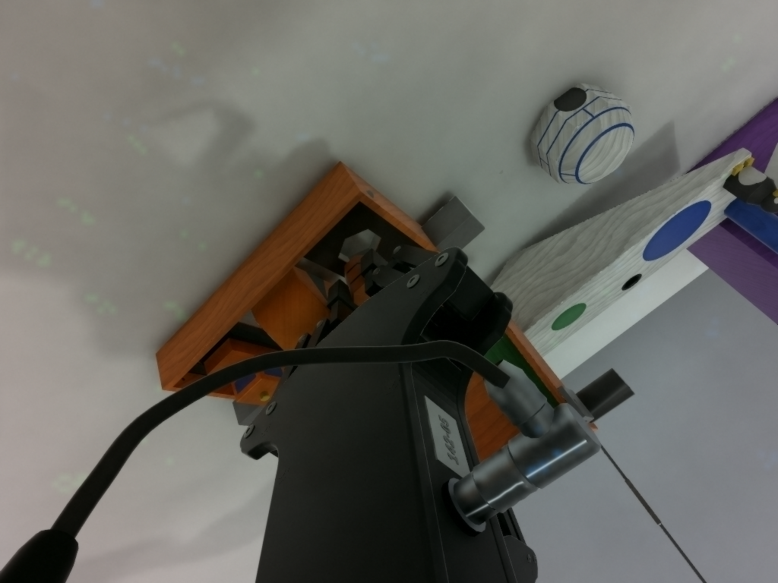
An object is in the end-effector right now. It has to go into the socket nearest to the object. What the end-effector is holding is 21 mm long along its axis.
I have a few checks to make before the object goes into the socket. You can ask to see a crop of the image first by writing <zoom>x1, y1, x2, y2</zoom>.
<zoom>300, 210, 410, 320</zoom>
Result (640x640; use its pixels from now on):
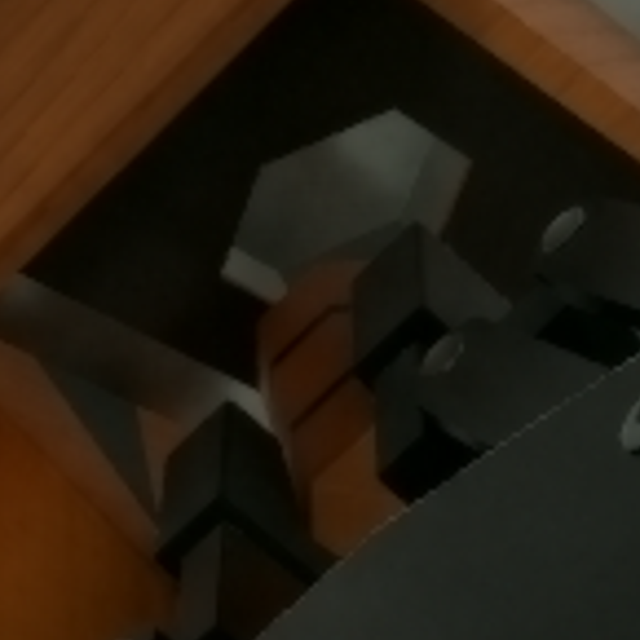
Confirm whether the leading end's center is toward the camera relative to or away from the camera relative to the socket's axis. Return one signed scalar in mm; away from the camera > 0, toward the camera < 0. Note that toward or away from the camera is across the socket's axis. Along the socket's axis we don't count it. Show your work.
Leading end at [355, 340], socket at [349, 220]
Gap along the axis ≈ 2.5 mm
Pushed straight in, it lands at [342, 318]
Its miss has a component of 81.0 px away from the camera
Scale that way ≈ 8.58 px/mm
Offset = 81.0 / 8.58 = 9.4 mm
Final answer: 9.4
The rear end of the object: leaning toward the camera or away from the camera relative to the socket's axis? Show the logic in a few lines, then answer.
Leading end at [355, 340]
10 mm back along its center line: [381, 416]
If it were straight, that would be at [408, 432]
The difference has a component of 23.1 px toward the camera
At about 8.1 px/mm, that's 23.1 / 8.1 = 2.9 mm
Its rear end leans asin(2.9 / 10) = 17° that way, so its leading end points away from the camera
Final answer: Toward
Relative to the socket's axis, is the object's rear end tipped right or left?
Left
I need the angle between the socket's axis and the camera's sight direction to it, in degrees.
49
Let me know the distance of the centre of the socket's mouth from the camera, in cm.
19.9 cm
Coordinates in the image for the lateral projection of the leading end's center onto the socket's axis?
[362, 242]
